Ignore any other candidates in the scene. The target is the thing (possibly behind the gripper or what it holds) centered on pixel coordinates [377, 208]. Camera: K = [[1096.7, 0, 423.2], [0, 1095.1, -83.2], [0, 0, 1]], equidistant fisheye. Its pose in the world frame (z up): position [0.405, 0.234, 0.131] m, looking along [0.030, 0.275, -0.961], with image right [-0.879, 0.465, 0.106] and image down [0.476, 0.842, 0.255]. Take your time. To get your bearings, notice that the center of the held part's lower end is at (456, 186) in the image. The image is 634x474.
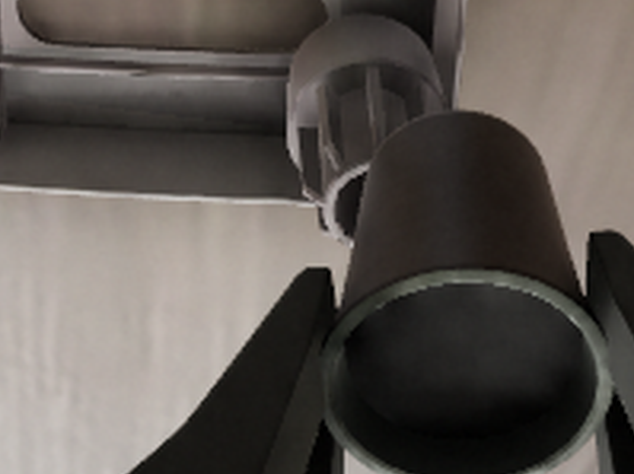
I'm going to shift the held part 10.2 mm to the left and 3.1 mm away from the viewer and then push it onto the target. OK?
No. Tilt the held part's rear end 6° to the right, pivoting on its leading end. Then make that move, and guide it straight on.
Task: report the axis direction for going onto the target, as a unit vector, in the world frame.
[0.00, 0.00, -1.00]
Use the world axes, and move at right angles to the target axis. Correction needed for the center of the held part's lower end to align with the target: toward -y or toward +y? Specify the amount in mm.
-y, 0.2 mm
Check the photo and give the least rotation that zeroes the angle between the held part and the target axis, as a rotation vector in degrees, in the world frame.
[-3, -6, 0]
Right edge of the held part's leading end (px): (546, 172)
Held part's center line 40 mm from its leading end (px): (465, 392)
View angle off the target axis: 30°
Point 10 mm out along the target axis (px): (383, 249)
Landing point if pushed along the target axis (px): (452, 172)
